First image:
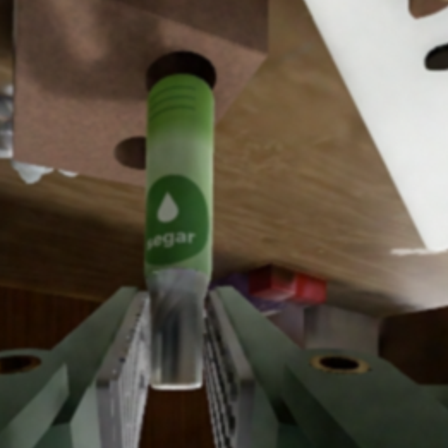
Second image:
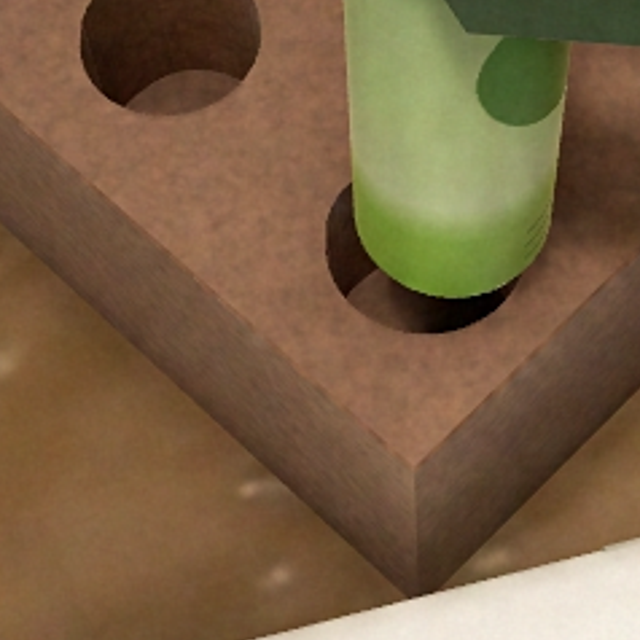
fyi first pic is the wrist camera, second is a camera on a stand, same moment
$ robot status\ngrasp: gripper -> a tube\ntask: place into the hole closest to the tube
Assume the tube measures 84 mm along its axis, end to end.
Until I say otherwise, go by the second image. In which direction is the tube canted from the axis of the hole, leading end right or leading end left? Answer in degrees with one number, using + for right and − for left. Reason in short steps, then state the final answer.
Leading end at (451, 216)
30 mm back along its center line: (457, 56)
If it were straight, that would be at (453, 53)
The difference has a component of 4.4 px right
At about 11.79 px/mm, that's 4.4 / 11.79 = 0.4 mm
Its rear end leans asin(0.4 / 30) = 1° that way, so its leading end points left
Final answer: -1
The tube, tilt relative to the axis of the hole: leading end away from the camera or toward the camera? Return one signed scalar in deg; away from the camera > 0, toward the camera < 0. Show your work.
If it were straight, the tube would be seen about 28° from end-on
It's seen about 28° from end-on
Its rear end leans 28 - 28 = 0°
Final answer: 0
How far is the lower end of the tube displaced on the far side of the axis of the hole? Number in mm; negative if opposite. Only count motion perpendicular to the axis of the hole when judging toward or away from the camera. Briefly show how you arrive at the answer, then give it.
The second image: leading end at (451, 216), hole at (424, 240)
The first image: leading end at (180, 97), hole at (180, 80)
Let g be the gap along the axis, d the offset away from the second image's camera, and s the offset to the right in the second image
s ≈ 2.7 mm
In the second image it looks 2.4 mm out along the axis: 0.46 g + 0.89 d - 0.01 s = 2.4
In the first image it looks 3.8 mm out along the axis: 0.79 g + 0.21 d - 0.57 s = 3.8
Solving: g = 7.0 mm, d = -0.9 mm
Final answer: -0.9
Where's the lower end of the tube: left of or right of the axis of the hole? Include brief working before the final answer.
Leading end at (451, 216), hole at (424, 240)
Gap along the axis ≈ 7.1 mm
Pushed straight in, it lands at (451, 248)
Its miss has a component of 26.4 px right
Scale that way ≈ 9.8 px/mm
Offset = 26.4 / 9.8 = 2.7 mm
Final answer: right
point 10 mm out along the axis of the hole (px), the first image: (180, 114)
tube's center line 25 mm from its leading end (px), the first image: (180, 183)
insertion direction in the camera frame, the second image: [0.16, 0.44, 0.88]
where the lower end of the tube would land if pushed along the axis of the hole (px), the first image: (180, 73)
